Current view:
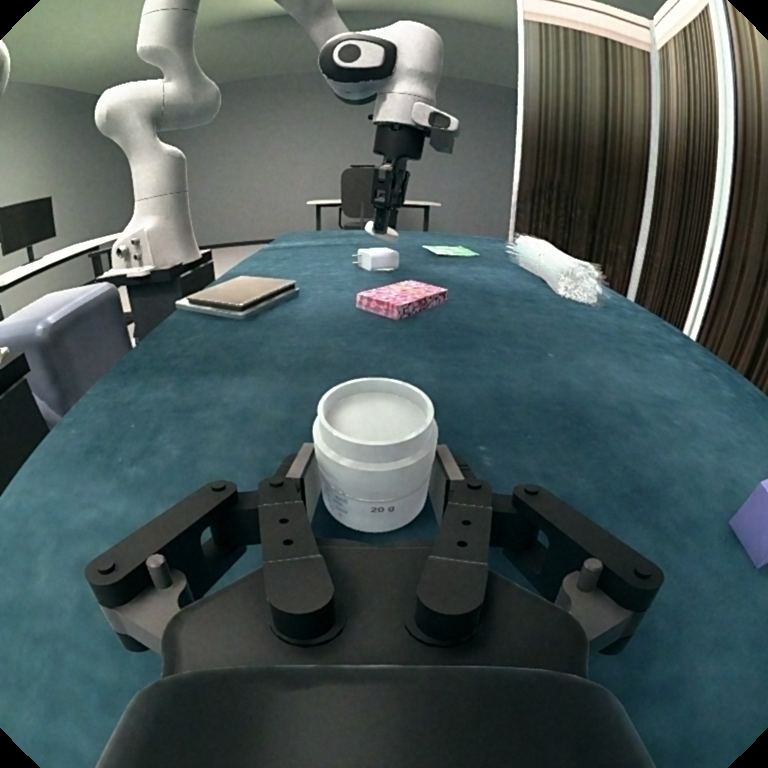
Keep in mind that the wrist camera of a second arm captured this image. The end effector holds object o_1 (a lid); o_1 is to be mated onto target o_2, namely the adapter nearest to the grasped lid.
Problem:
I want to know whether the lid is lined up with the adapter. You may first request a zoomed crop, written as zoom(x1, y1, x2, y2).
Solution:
zoom(320, 180, 420, 280)
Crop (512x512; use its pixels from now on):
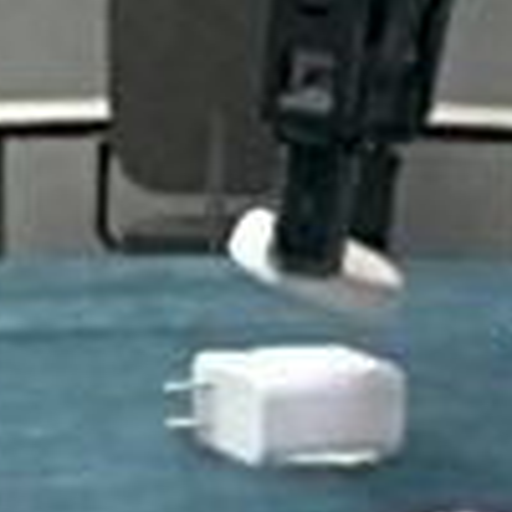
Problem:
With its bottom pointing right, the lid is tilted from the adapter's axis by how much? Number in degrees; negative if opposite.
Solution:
-23
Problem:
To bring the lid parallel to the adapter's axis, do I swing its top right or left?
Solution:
Left
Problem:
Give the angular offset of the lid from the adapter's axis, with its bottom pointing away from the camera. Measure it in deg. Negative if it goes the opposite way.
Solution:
+7
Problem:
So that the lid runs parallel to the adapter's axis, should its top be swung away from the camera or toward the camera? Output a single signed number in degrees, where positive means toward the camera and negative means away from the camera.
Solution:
-7
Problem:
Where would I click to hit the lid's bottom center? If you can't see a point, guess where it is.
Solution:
(311, 281)
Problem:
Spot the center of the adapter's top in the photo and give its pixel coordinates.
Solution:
(297, 360)
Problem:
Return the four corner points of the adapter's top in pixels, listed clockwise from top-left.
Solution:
(195, 355), (335, 345), (403, 366), (256, 376)
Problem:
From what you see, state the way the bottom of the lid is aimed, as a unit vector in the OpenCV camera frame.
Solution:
[-0.41, 0.72, 0.57]
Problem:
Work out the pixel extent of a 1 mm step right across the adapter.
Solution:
3.1
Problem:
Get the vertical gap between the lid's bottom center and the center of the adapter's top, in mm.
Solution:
26 mm
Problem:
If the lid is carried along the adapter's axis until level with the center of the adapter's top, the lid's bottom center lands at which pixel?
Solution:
(309, 363)
